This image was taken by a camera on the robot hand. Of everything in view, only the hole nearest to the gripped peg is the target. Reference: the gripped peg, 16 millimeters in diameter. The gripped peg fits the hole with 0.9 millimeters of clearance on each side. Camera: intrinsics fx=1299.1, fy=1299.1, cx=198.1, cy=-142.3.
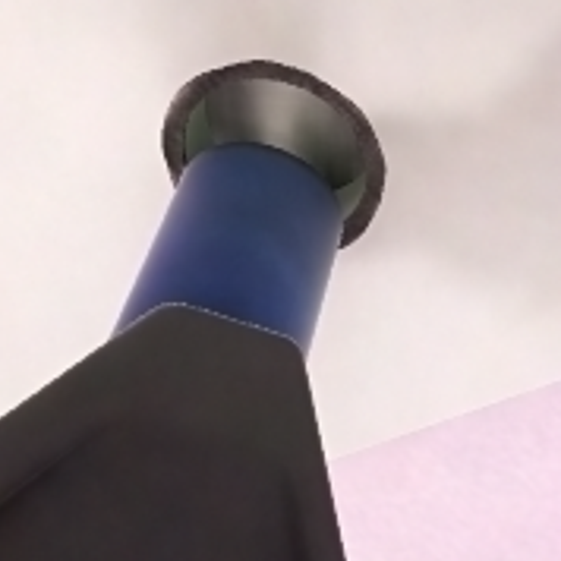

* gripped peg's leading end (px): (260, 206)
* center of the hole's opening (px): (272, 162)
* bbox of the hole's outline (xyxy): [182, 79, 366, 241]
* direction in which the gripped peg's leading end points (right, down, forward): [0.28, -0.43, 0.86]
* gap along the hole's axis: 2.7 mm
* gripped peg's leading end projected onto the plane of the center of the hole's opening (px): (267, 190)
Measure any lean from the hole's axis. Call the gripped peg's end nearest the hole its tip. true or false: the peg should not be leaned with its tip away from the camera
false
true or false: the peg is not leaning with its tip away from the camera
true
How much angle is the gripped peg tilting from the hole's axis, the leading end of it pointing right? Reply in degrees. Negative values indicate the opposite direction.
-2
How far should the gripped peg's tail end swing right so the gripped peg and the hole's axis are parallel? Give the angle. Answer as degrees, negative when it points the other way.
-2
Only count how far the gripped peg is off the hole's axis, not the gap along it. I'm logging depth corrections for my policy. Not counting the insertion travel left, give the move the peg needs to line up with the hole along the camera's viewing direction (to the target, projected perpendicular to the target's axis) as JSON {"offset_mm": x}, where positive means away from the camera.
{"offset_mm": -3.2}
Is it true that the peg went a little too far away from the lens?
Yes
